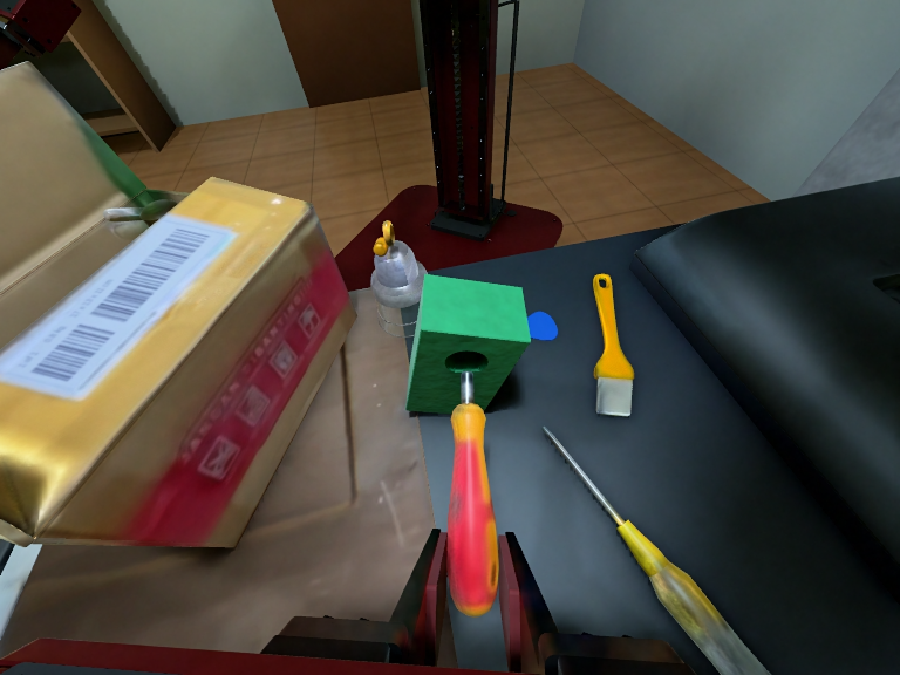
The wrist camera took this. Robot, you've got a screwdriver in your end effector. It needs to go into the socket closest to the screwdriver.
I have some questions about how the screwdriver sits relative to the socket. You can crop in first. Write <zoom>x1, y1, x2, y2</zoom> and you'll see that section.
<zoom>360, 340, 560, 540</zoom>
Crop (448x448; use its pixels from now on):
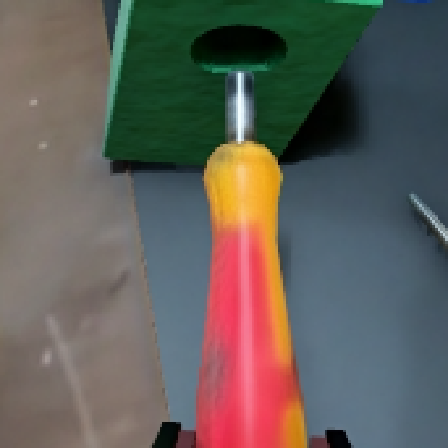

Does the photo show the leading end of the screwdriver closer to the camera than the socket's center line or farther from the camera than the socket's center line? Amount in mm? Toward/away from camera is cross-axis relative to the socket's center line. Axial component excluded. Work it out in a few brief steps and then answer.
Leading end at [239, 73], socket at [238, 52]
Gap along the axis ≈ 6.9 mm
Pushed straight in, it lands at [238, 47]
Its miss has a component of 4.9 px closer to the camera
Scale that way ≈ 2.29 px/mm
Offset = 4.9 / 2.29 = 2.1 mm
Answer: 2.1 mm closer

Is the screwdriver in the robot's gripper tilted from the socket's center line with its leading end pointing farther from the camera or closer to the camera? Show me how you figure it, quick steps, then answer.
If it were straight, the screwdriver would be seen about 60° from end-on
It's seen about 73° from end-on
Its back end leans 73 - 60 = 13° farther from the camera, so its leading end points closer to the camera
Answer: Closer

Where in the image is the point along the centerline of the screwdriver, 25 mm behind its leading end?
[242, 188]

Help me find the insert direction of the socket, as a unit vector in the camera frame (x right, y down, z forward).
[0.01, -0.81, 0.58]

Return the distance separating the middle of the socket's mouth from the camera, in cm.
17.0 cm

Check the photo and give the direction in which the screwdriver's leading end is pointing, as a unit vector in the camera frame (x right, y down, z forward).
[-0.01, -0.92, 0.39]

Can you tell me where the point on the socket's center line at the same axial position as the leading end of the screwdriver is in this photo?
[239, 78]

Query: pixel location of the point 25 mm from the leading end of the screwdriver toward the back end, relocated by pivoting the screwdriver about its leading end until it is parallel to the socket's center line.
[242, 181]
